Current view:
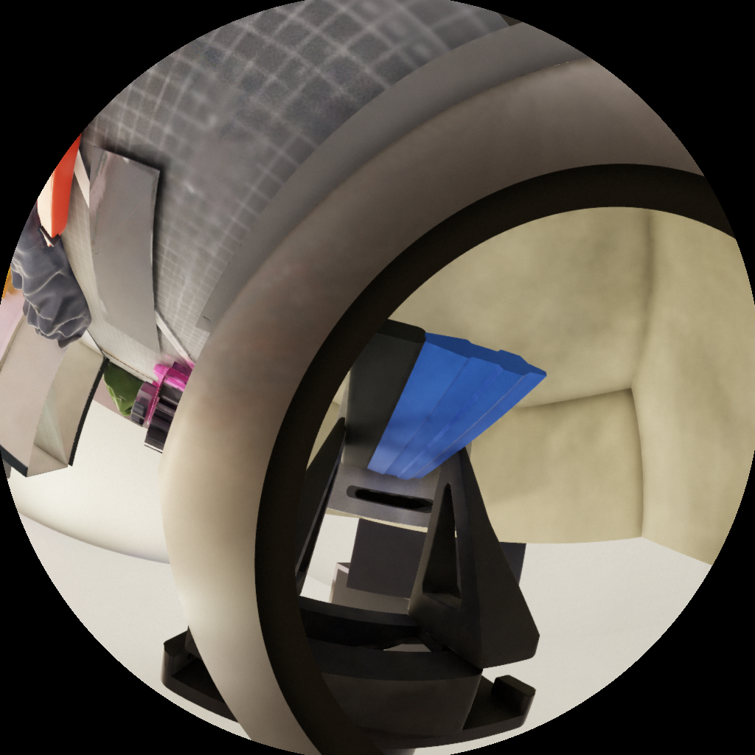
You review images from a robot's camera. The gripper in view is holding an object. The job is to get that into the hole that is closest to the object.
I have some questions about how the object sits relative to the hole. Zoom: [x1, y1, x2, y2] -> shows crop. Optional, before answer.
[270, 300, 510, 540]
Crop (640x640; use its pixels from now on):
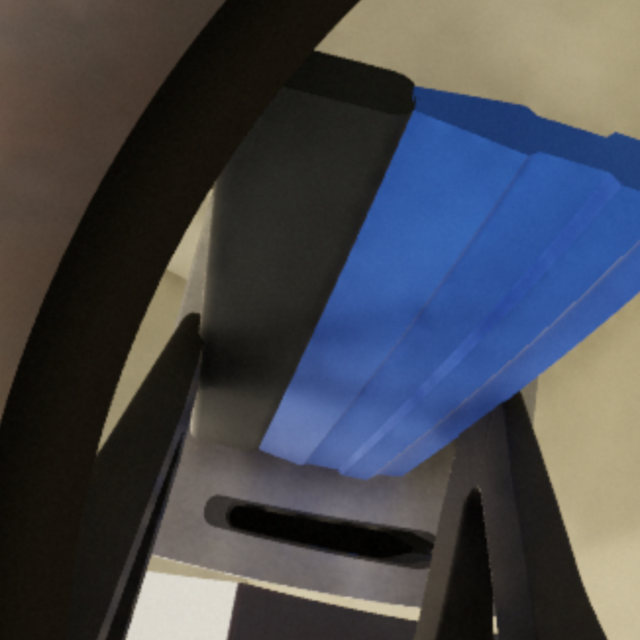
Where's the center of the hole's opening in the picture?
x=336, y=536
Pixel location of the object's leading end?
x=297, y=452
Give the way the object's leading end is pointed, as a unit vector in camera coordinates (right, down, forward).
[-0.15, 0.54, 0.83]
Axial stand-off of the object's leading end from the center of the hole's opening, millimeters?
Unclear when looking along the axis: probably 0 to 12 mm. A look from the side would settle it.
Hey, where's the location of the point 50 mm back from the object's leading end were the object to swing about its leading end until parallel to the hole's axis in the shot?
x=326, y=412
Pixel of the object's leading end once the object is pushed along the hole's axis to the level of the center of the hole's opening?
x=297, y=453
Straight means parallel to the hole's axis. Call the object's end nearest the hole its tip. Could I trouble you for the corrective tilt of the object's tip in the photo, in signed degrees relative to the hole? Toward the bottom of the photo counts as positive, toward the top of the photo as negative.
-8°
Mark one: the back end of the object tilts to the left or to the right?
right
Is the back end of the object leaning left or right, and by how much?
Right, 5°
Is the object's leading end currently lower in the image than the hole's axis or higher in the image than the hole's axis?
Higher
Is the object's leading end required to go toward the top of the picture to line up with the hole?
No
